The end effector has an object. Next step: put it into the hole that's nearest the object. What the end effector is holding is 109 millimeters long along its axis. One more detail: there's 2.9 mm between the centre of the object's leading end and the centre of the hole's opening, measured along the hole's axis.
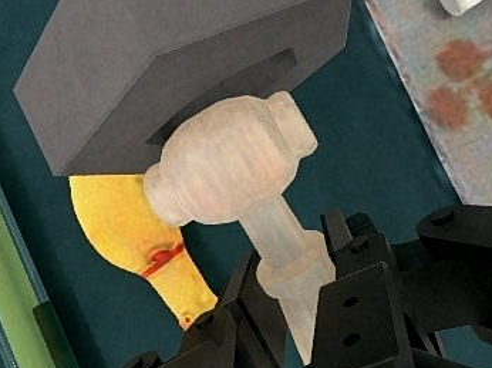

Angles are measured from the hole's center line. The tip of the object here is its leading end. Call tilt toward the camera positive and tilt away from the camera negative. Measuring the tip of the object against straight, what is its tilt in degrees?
+21°

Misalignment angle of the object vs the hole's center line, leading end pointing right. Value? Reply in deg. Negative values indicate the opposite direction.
-1

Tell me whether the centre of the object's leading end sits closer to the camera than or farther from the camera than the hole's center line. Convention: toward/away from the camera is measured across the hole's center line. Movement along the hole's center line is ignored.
closer
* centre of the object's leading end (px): (200, 112)
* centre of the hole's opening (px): (224, 101)
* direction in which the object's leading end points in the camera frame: [-0.51, -0.84, -0.17]
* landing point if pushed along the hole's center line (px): (195, 103)
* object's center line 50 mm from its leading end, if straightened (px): (297, 279)
